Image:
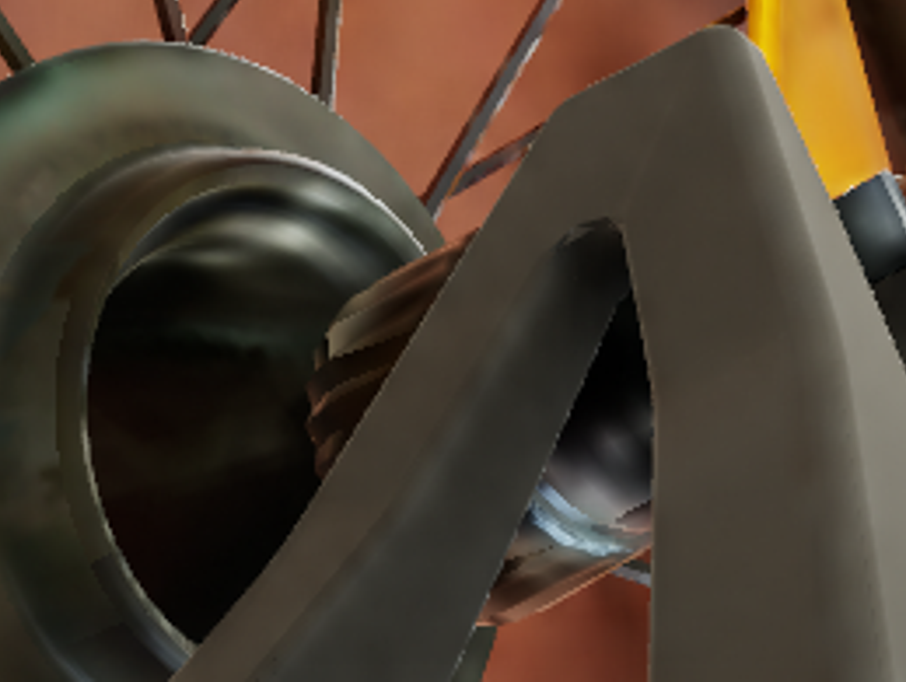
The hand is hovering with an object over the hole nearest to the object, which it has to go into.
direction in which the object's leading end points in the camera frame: [-0.78, 0.50, 0.38]
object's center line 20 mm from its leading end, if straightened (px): (642, 405)
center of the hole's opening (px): (299, 420)
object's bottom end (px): (419, 465)
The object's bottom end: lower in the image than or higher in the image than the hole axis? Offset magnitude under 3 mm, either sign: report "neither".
lower
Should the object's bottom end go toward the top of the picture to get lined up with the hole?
yes
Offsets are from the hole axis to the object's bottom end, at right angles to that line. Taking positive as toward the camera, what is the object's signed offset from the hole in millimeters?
-2.0 mm
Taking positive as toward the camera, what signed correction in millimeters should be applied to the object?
+2.0 mm
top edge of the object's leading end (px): (353, 308)
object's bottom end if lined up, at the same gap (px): (379, 397)
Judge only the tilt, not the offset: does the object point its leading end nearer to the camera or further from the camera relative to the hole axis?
nearer
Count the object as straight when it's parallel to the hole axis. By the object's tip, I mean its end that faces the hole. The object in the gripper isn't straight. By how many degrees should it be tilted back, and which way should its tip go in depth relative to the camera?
8.8°, tip away from the camera
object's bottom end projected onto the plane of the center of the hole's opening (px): (338, 487)
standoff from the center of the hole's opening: 8.0 mm
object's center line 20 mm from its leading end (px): (648, 338)
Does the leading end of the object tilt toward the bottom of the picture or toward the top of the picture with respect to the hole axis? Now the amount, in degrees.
11.2° down
